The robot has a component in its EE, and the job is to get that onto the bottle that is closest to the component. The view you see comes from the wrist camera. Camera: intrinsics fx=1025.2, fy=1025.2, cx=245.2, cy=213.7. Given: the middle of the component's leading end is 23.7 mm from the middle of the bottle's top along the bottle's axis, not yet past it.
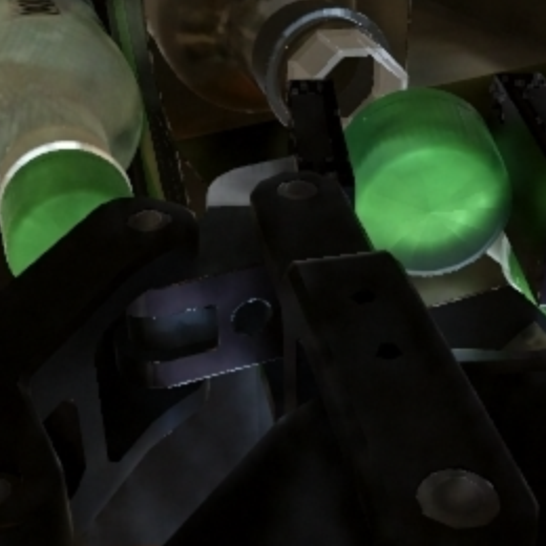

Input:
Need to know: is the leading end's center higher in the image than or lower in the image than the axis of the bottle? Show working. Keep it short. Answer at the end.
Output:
Leading end at x=413, y=158, bottle at x=358, y=99
Gap along the axis ≈ 23.7 mm
Pushed straight on, it lands at x=361, y=111
Its miss has a component of 12.4 px toward the bottom of the picture
Scale that way ≈ 5.16 px/mm
Offset = 12.4 / 5.16 = 2.4 mm
=> lower

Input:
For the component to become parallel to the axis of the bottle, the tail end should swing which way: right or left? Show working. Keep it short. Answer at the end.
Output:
Leading end at x=413, y=158
10 mm back along its center line: x=422, y=189
If it were straight, that would be at x=439, y=181
The difference has a component of 14.6 px left
At about 5.93 px/mm, that's 14.6 / 5.93 = 2.5 mm
Its tail end leans asin(2.5 / 10) = 14° that way, so its leading end points right
=> right

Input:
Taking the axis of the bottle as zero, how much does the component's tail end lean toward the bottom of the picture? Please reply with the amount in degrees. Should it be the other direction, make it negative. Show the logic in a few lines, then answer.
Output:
Leading end at x=413, y=158
10 mm back along its center line: x=422, y=189
If it were straight, that would be at x=439, y=181
The difference has a component of 7.0 px toward the bottom of the picture
At about 5.89 px/mm, that's 7.0 / 5.89 = 1.2 mm
Its tail end leans asin(1.2 / 10) = 7° that way, so its leading end points toward the top of the picture
=> 7

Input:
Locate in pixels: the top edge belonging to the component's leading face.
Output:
x=420, y=86

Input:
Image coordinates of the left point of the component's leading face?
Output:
x=335, y=156

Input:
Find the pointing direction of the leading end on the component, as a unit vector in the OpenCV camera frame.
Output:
[-0.02, -0.53, 0.85]

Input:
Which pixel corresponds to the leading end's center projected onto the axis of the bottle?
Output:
x=410, y=144
